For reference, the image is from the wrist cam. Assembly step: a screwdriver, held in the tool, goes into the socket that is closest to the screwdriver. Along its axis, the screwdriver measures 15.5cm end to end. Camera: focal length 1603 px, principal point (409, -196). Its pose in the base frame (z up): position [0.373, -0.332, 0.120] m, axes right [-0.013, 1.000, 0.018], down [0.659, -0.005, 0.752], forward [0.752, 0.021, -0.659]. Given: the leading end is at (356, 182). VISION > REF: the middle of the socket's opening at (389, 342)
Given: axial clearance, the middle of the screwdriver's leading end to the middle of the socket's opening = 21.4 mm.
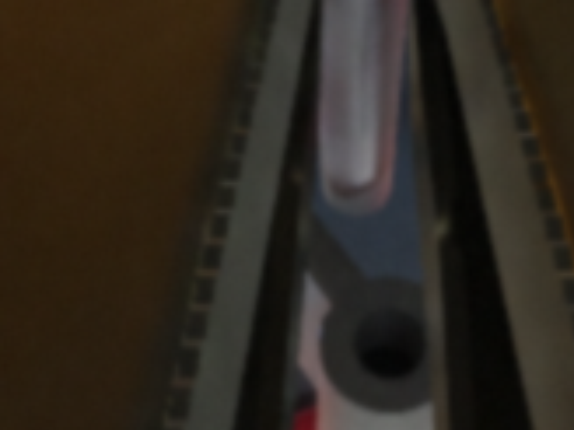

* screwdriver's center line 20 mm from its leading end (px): (357, 121)
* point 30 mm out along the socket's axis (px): (401, 214)
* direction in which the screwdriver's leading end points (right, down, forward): [-0.03, 0.48, 0.87]
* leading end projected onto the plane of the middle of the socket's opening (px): (352, 274)
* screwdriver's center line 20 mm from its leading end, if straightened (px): (361, 78)
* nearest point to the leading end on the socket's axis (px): (398, 254)

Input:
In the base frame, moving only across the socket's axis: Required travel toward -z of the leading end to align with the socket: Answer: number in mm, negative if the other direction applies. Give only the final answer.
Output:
-7.9

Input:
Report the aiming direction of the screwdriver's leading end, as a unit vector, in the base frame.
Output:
[0.98, -0.02, -0.21]

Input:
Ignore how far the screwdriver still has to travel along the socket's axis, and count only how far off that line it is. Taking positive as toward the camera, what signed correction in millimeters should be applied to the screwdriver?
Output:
+7.6 mm

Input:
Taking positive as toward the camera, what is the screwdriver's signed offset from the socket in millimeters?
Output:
-7.6 mm

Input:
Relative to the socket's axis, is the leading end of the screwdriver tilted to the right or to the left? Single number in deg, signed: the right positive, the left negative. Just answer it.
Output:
0

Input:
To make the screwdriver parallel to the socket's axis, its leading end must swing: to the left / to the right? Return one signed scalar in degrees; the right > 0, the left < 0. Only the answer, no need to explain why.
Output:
0

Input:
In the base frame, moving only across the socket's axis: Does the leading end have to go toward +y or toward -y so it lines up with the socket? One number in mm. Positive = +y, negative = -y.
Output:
+4.1

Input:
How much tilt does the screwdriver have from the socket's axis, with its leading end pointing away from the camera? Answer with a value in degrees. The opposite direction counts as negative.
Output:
+12

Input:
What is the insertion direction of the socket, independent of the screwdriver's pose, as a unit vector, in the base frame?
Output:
[1.00, -0.04, 0.00]

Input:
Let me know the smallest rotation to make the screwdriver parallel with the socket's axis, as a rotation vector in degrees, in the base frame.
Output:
[0, -12, -1]
